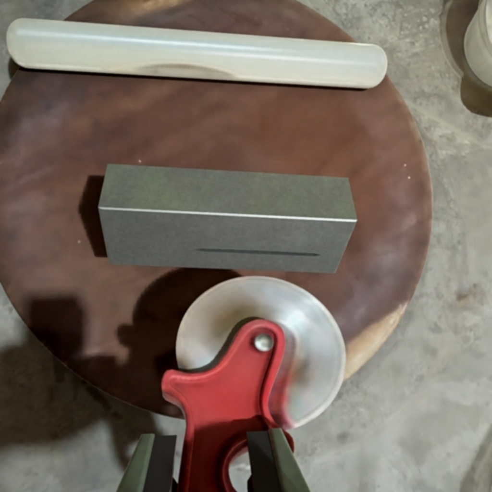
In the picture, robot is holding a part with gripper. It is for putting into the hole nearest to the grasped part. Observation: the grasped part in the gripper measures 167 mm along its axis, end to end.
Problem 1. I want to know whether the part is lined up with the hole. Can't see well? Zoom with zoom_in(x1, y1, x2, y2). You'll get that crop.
zoom_in(140, 230, 390, 480)
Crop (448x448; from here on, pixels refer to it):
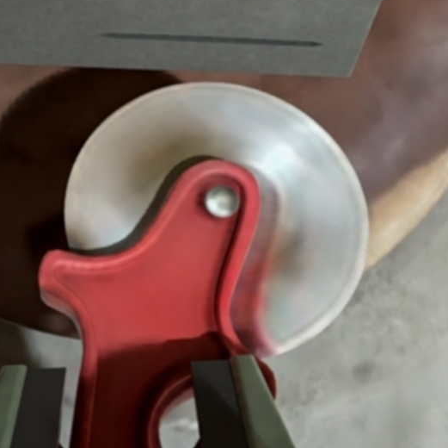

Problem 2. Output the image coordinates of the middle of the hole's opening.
(211, 39)

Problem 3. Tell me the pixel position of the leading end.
(212, 82)

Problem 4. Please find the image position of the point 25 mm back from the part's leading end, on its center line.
(216, 168)

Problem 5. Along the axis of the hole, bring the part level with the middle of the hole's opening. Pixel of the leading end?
(210, 42)

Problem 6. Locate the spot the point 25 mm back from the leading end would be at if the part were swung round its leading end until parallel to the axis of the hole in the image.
(216, 168)

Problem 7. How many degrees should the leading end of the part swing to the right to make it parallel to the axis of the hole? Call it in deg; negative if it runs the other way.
0

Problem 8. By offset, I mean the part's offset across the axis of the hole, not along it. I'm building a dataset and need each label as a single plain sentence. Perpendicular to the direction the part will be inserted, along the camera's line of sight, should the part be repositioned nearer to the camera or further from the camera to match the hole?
It should be repositioned nearer to the camera.

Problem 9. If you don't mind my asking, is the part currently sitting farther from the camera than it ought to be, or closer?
farther

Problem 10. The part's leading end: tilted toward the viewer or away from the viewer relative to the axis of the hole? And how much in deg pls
0 degrees
